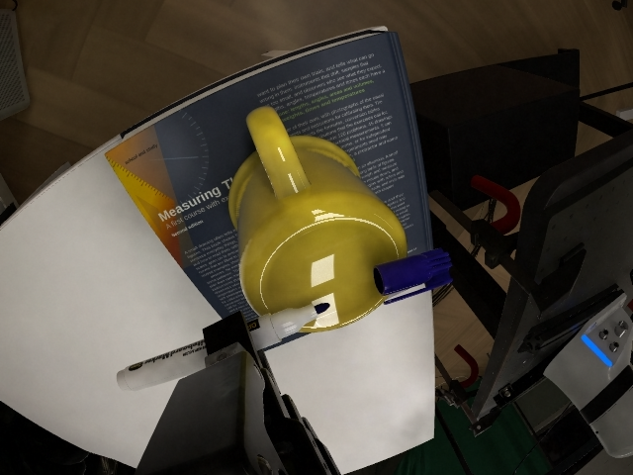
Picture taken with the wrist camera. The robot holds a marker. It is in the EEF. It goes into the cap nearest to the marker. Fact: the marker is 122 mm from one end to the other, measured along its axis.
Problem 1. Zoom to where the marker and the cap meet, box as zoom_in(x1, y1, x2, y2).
zoom_in(270, 210, 410, 350)
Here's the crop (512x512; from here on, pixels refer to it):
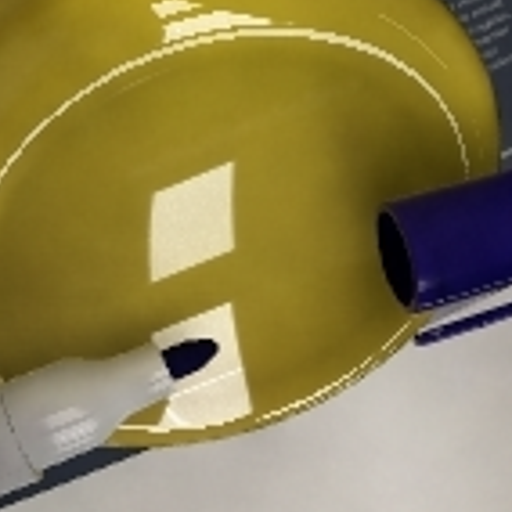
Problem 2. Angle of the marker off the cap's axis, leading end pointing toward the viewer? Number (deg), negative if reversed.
3
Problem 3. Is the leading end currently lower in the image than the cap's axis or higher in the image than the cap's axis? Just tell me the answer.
Lower
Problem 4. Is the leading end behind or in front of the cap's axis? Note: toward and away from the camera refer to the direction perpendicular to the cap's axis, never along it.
Behind
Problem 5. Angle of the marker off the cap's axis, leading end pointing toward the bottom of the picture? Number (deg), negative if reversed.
-9
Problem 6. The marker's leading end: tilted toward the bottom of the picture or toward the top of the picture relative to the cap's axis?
Up
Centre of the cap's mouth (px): [395, 258]
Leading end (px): [218, 344]
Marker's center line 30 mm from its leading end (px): [9, 431]
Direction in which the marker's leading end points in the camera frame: [0.92, -0.38, 0.10]
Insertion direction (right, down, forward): [0.97, -0.22, 0.12]
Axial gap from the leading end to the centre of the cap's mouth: 0.0253 m
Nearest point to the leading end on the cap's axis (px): [212, 307]
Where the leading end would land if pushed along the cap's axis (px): [398, 295]
